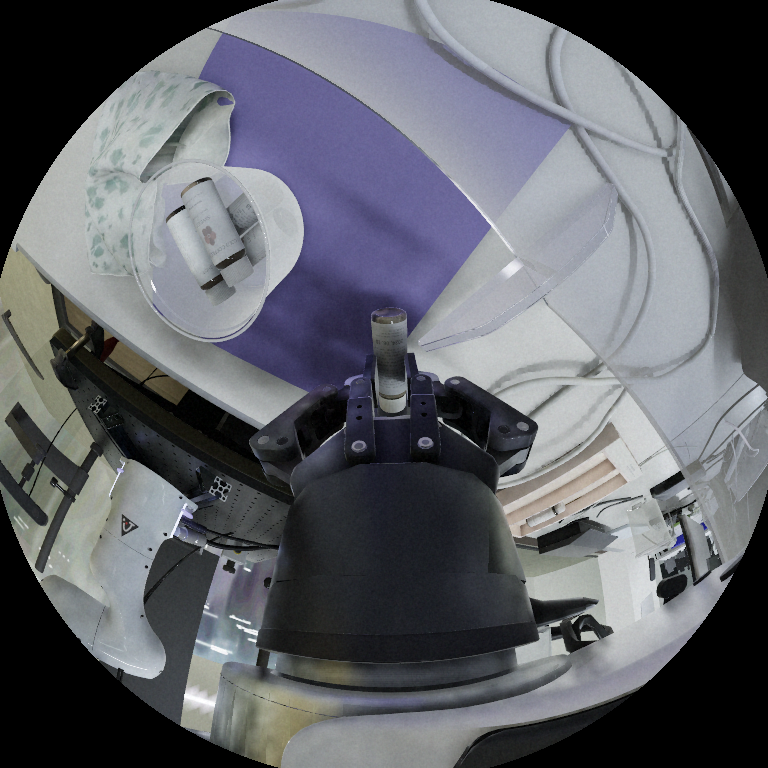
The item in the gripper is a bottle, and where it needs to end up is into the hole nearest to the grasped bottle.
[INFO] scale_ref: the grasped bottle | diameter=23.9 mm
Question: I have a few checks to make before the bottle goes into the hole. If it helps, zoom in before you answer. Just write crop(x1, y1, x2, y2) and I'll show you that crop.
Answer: crop(280, 290, 460, 470)
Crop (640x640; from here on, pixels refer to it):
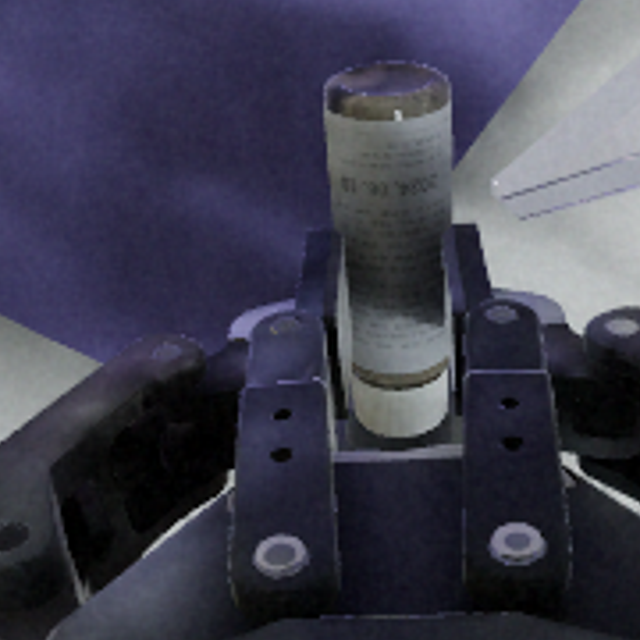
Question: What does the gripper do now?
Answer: Swing the bottle's back end 7° nearer to the camera, pivoting on its leading end. Shift the bottle 0.6 mm nearer to the camera. Then guide it straight in.
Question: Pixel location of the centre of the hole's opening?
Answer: [399, 427]
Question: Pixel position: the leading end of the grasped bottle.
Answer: [401, 409]
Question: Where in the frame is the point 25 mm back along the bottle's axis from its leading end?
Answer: [397, 316]
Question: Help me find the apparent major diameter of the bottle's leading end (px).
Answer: 93
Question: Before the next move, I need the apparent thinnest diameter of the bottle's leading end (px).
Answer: 58
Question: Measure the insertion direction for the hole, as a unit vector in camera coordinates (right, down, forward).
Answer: [0.05, 0.75, 0.66]
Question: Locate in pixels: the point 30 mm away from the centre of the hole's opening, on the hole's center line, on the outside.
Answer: [396, 328]
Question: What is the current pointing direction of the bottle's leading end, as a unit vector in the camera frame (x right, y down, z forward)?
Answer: [0.05, 0.83, 0.56]
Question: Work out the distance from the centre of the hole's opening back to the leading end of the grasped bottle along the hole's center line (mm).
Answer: 5.4
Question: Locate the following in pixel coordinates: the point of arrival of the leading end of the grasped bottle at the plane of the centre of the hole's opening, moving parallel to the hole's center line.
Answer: [401, 425]
